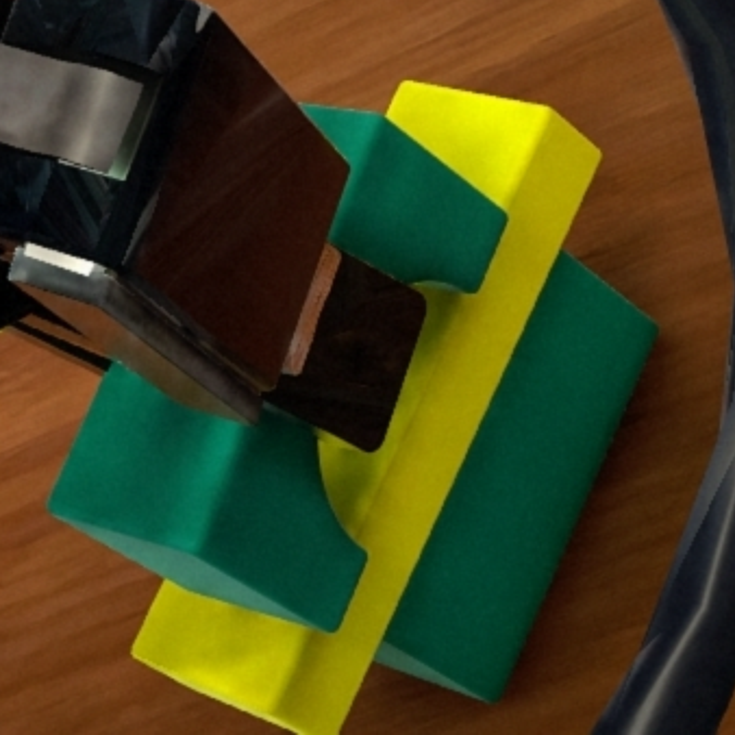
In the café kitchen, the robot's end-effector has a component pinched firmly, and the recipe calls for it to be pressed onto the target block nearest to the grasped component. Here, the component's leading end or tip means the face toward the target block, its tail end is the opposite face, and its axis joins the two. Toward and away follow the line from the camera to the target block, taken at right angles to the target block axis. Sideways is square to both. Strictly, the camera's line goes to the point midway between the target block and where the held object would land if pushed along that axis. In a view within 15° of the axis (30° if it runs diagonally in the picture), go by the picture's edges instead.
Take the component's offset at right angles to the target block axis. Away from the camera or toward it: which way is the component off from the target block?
toward
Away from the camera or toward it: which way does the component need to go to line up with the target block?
away
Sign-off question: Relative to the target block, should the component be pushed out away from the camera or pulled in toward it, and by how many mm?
Out away from the camera, 8.9 mm
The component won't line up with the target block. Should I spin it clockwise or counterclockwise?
Spin it 3° clockwise.
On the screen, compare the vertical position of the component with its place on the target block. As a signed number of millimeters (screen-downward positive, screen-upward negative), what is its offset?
+1.9 mm
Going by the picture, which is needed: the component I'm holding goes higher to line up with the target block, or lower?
higher
